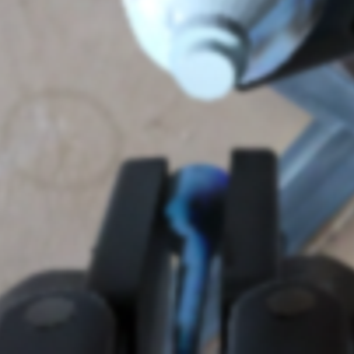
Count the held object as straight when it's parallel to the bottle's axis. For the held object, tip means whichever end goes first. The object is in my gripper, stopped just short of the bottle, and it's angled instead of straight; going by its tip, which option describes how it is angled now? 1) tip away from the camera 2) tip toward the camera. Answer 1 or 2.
1

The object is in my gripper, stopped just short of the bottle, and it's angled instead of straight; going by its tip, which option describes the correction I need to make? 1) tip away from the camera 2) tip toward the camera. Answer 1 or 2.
2

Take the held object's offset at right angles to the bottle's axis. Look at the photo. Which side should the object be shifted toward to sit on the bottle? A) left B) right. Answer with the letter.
A

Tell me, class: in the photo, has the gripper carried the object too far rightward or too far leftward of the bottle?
It has carried it too far rightward.

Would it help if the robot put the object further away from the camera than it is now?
No

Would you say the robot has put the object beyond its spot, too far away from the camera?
Yes

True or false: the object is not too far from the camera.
False
